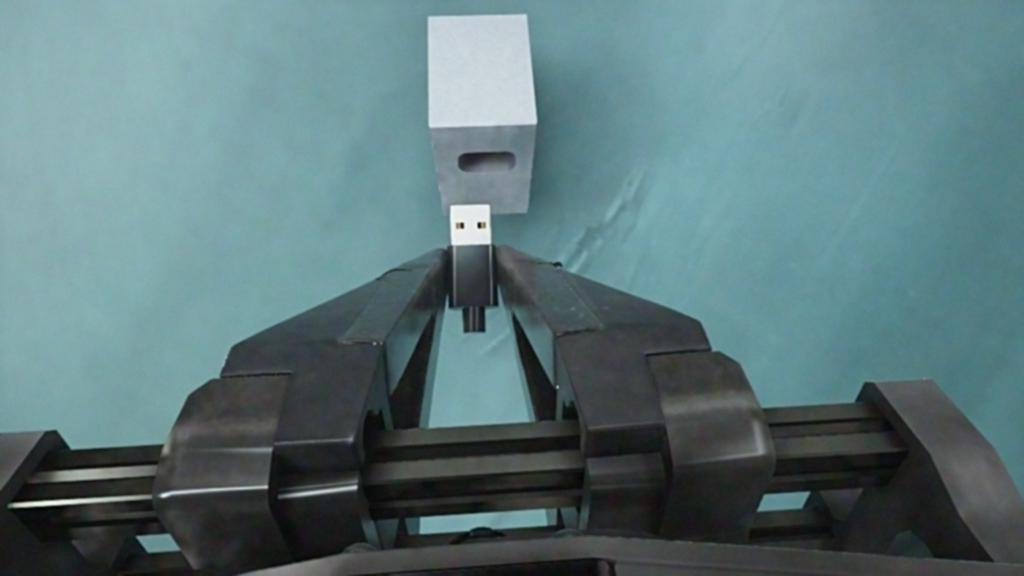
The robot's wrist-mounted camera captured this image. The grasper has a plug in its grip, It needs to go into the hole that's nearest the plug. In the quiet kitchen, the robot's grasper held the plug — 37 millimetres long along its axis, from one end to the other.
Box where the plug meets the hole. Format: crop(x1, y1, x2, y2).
crop(340, 90, 630, 380)
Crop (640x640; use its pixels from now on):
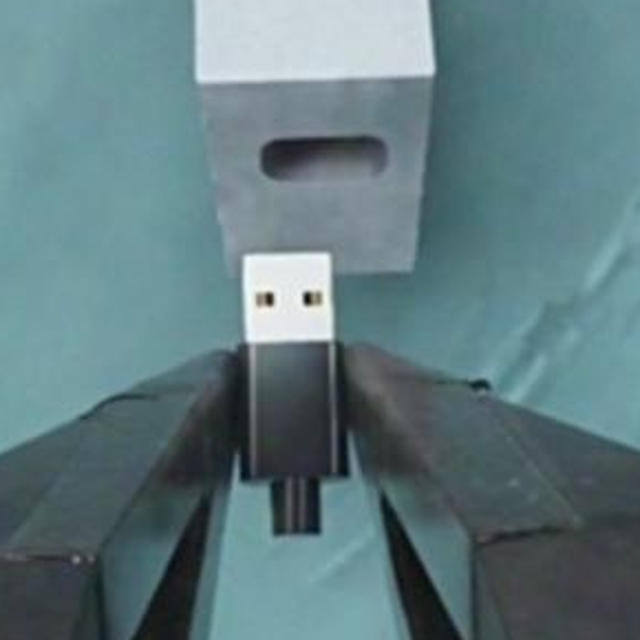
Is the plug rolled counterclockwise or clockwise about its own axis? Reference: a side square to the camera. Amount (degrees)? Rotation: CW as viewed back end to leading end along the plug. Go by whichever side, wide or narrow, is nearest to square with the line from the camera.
0°
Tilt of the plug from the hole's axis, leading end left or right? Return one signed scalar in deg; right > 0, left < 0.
0
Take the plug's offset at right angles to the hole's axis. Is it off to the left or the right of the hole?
left
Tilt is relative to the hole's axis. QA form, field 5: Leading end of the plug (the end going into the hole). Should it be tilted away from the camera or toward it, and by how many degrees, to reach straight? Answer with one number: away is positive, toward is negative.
13°
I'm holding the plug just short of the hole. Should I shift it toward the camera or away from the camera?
I should shift it toward the camera.
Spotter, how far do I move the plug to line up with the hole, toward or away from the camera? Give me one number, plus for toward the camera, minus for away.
+2.8 mm
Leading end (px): (287, 260)
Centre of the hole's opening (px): (324, 159)
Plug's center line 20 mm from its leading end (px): (292, 407)
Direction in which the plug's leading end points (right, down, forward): [-0.05, -0.98, 0.18]
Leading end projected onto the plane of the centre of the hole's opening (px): (284, 173)
